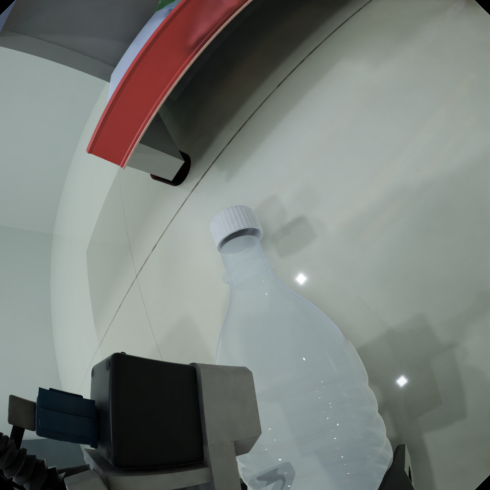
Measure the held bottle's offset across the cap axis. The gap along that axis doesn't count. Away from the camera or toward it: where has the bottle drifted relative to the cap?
Away from it
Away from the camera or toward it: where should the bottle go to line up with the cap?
Toward it
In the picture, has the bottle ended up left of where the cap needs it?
Yes
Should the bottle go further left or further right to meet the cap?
right
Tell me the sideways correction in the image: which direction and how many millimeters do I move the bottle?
Right, 1.8 mm
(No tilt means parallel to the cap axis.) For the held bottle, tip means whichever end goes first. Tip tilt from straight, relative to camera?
3° away from the camera.
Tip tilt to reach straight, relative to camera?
3° toward the camera.
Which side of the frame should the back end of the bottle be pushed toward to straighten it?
Right
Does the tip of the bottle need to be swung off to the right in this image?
No.
